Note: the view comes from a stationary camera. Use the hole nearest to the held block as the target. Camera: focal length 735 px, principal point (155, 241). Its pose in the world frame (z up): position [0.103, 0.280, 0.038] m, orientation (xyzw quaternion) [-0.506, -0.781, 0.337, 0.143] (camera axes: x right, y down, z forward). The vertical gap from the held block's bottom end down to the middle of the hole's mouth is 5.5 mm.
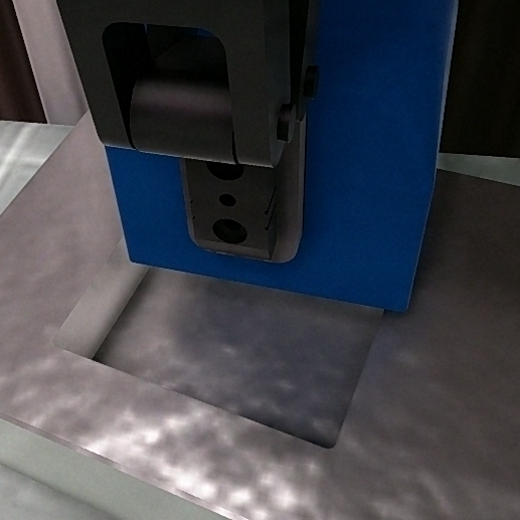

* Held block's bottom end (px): (289, 189)
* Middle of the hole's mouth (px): (239, 279)
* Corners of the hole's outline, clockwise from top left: (174, 160), (416, 219), (333, 451), (49, 344)
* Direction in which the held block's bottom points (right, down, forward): [0.12, 0.67, 0.73]

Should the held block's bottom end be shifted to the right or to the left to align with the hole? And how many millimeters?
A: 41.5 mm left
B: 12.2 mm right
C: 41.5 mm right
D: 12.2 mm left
D

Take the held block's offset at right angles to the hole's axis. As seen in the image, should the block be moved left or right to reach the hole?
Left

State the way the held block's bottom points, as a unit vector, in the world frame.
[0.00, 0.00, -1.00]

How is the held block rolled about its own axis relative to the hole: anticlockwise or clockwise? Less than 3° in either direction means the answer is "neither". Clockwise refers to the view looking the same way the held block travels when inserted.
Anticlockwise

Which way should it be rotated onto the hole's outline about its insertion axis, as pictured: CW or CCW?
CW

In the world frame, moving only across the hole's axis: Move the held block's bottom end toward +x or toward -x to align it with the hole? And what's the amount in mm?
+x, 27.3 mm

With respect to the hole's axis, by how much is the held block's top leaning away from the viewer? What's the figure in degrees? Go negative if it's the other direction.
0

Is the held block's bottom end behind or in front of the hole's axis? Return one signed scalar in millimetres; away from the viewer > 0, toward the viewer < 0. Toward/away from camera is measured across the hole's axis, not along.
24.5

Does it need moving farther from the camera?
No.

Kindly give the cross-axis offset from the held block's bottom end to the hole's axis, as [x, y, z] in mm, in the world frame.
[27.3, -2.3, 0.0]

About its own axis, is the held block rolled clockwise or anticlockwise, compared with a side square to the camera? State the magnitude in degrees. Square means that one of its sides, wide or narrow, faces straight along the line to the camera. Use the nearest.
Clockwise, 11°
